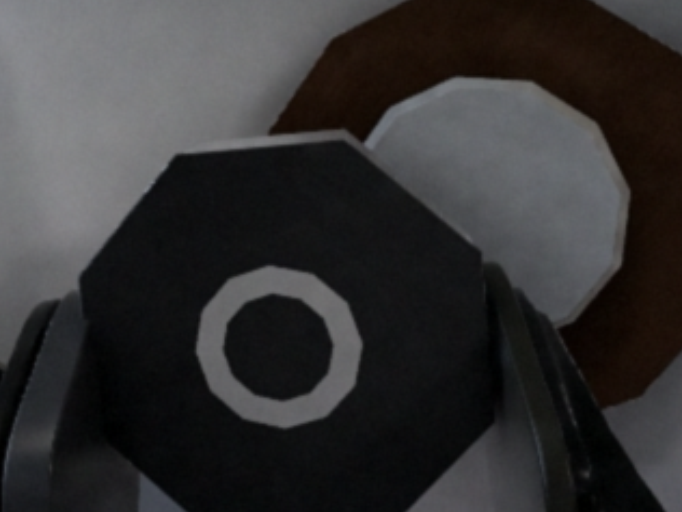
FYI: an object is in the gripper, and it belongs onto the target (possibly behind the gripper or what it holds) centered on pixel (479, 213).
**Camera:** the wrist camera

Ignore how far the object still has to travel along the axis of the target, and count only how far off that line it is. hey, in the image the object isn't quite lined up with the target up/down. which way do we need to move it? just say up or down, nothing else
up

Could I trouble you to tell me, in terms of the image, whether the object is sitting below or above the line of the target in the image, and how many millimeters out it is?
Below, 15.8 mm

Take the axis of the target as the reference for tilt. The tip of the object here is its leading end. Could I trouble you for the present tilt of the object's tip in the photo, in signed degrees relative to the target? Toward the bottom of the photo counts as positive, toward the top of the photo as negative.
-3°

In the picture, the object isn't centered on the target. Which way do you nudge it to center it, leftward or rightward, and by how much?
Rightward, 32.7 mm

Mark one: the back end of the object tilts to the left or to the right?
right

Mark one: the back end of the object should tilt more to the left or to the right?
left

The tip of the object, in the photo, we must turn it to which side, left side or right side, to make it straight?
right
